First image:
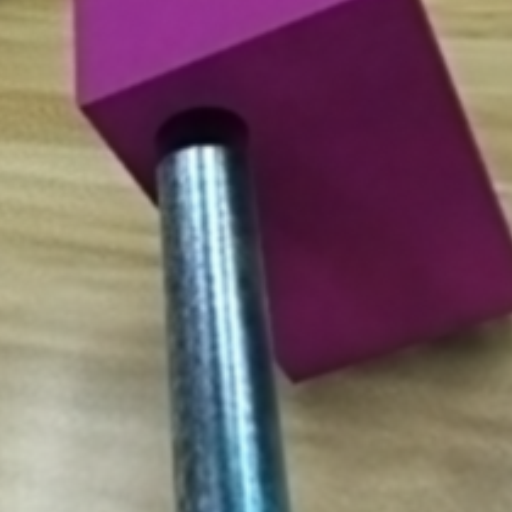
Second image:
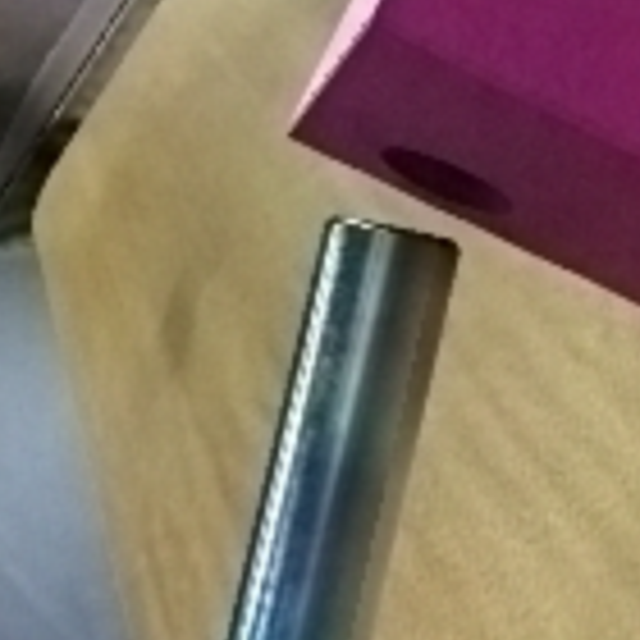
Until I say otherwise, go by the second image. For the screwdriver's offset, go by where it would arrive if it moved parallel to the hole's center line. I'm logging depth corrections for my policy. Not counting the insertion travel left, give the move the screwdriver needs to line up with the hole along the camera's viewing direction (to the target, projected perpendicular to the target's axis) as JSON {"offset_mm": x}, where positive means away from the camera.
{"offset_mm": 0.7}
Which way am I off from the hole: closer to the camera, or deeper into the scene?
Closer to the camera.
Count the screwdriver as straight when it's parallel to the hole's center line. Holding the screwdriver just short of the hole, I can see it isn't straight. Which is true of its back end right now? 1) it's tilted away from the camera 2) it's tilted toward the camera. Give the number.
1
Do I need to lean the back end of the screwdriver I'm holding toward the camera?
Yes.
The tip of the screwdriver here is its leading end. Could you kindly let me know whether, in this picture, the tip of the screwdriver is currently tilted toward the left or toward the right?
The tip is tilted toward the left.
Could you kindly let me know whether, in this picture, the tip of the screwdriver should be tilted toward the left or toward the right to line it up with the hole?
The tip should be tilted toward the right.
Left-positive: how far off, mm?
2.0 mm
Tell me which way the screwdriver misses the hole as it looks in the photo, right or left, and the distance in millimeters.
Left, 2.0 millimeters
